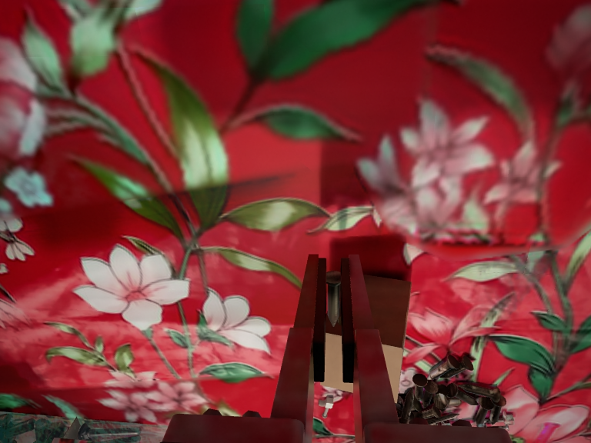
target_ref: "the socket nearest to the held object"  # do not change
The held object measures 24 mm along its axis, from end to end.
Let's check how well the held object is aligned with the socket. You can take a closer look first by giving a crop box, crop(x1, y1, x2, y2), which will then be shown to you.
crop(290, 260, 390, 360)
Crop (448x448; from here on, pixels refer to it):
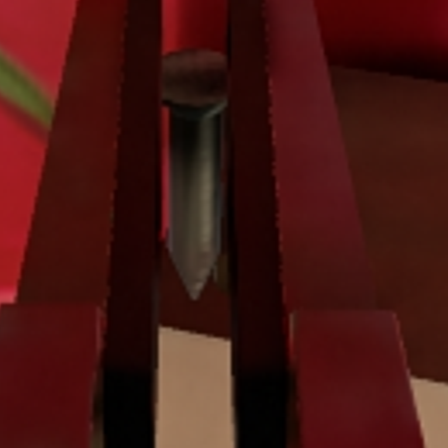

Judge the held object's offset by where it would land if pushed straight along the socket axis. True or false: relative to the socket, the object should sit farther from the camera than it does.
True
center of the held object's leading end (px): (194, 297)
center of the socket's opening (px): (254, 274)
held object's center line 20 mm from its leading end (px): (194, 116)
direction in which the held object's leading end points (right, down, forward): [0.04, 0.88, 0.47]
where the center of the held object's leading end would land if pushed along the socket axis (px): (194, 321)
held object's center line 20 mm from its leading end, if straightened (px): (193, 120)
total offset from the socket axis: 8.3 mm
